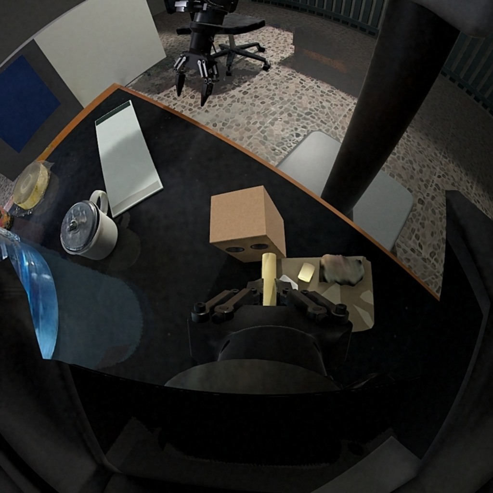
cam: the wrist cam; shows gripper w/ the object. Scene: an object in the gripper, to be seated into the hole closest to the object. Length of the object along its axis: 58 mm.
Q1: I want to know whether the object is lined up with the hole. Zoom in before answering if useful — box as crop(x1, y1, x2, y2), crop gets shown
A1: crop(250, 220, 350, 320)
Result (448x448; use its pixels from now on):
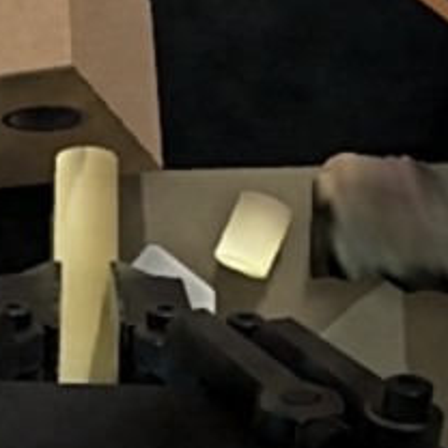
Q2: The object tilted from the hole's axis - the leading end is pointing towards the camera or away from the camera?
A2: away
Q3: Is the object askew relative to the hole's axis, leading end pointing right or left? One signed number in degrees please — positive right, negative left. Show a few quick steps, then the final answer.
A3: Leading end at [86, 158]
50 mm back along its center line: [84, 374]
If it were straight, that would be at [95, 378]
The difference has a component of 12.0 px left
At about 4.61 px/mm, that's 12.0 / 4.61 = 2.6 mm
Its tail end leans asin(2.6 / 50) = 3° that way, so its leading end points right
Answer: 3
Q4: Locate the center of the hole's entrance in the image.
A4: [45, 119]
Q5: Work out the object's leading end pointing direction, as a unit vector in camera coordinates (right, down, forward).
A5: [0.04, -0.91, 0.40]
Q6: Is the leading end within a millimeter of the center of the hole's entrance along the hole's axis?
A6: no
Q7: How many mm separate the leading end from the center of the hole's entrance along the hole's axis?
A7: 9.6 mm
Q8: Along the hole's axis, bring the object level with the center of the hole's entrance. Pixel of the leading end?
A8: [84, 117]
